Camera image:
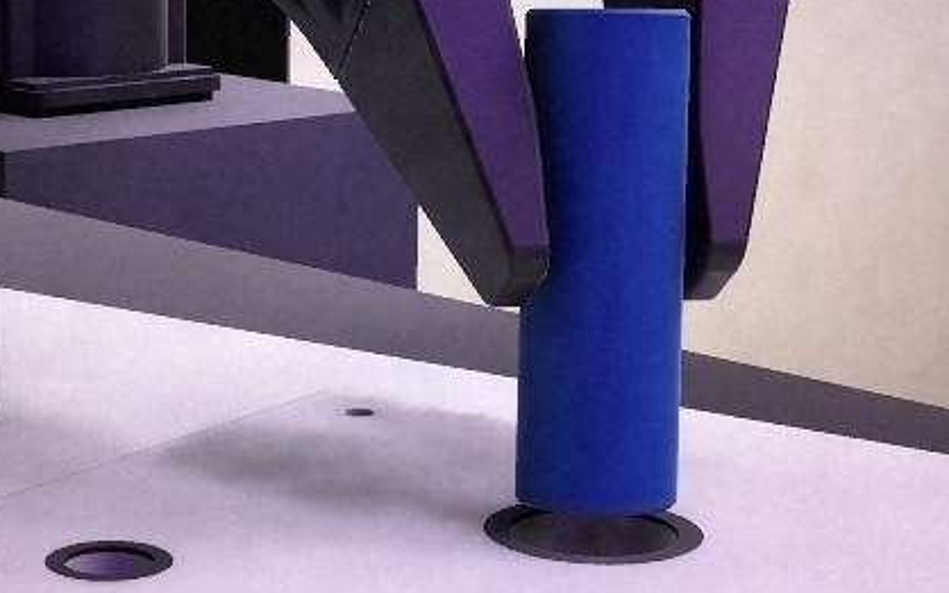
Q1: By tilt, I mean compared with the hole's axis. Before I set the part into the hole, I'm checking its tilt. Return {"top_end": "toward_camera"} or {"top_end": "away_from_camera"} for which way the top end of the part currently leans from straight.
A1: {"top_end": "away_from_camera"}
